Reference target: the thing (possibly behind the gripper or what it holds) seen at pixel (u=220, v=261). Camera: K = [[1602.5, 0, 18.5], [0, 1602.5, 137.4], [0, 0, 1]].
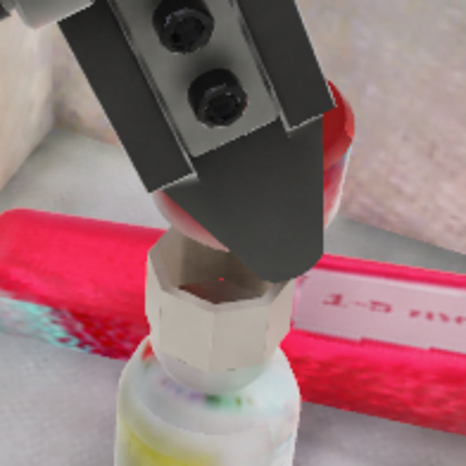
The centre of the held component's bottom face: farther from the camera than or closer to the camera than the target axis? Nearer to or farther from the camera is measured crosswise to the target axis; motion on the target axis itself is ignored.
Farther

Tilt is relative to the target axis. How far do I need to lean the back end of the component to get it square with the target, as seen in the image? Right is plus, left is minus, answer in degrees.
-1.8°

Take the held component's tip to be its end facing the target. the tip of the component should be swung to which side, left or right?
right

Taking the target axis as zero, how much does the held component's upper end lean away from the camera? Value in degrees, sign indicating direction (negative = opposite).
-4.0
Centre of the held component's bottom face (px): (243,188)
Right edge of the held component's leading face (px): (339,199)
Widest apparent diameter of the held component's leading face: 192 px
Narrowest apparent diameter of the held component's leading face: 131 px
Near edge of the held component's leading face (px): (237,256)
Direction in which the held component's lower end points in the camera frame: [0.00, 0.74, 0.68]
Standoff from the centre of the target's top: 7 mm
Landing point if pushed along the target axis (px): (239,233)
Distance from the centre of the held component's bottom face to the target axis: 6 mm
